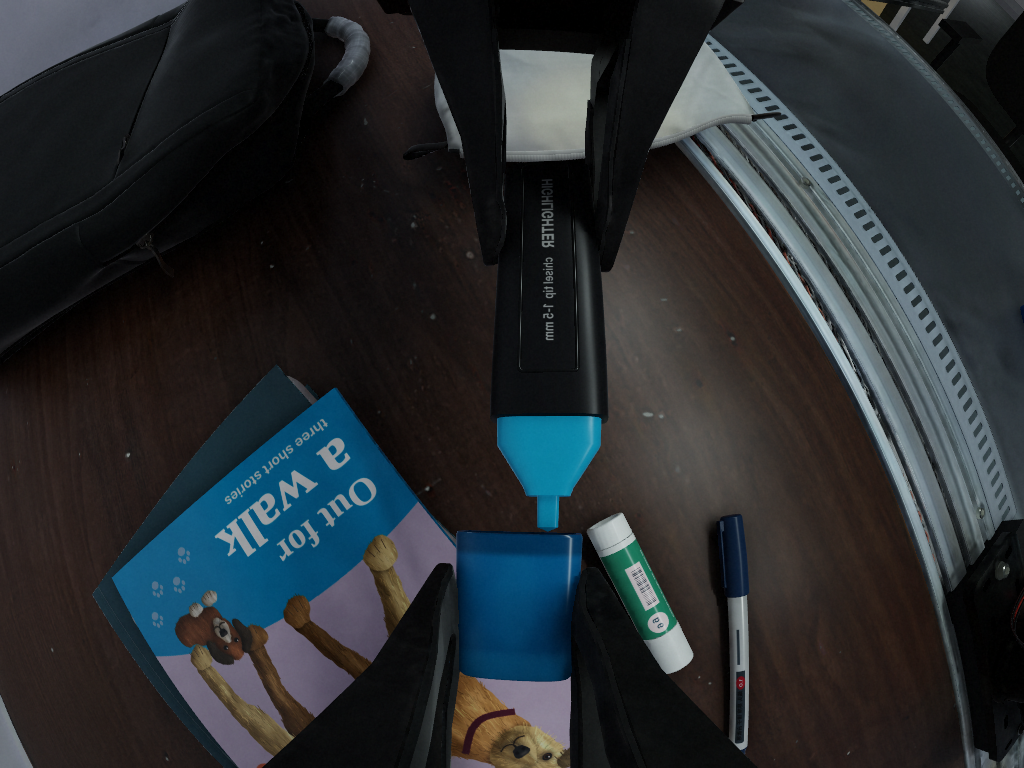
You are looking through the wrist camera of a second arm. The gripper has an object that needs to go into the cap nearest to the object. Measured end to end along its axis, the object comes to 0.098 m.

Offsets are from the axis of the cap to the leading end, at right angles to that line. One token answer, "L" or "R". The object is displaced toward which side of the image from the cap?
R
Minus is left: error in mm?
6.1 mm
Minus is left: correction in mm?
-6.1 mm
